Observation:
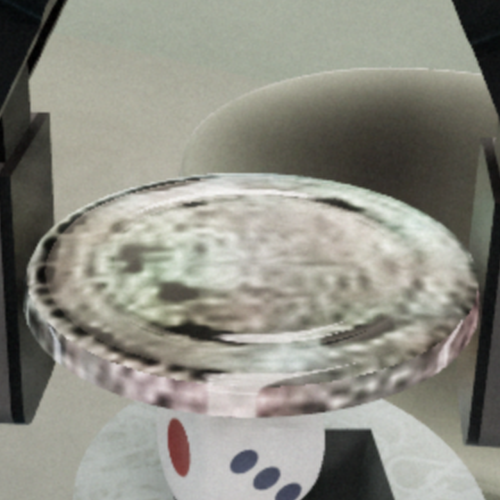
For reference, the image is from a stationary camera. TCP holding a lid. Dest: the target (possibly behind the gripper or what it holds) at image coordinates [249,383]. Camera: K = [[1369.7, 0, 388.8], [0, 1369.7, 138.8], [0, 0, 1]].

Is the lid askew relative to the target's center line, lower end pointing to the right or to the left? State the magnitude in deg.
8 degrees right
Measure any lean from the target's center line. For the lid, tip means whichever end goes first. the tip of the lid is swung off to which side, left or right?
right
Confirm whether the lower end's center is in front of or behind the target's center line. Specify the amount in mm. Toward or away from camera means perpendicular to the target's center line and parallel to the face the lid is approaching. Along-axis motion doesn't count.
8.5 mm behind
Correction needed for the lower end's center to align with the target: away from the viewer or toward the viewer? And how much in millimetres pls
8.5 mm toward
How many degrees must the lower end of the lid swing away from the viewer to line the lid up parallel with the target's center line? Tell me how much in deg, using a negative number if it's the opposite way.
5
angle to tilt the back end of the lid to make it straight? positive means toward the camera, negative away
+5°
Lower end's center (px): (255, 288)
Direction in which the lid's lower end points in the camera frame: [-0.06, 0.92, 0.38]
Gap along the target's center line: 9.0 mm
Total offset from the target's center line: 8.6 mm
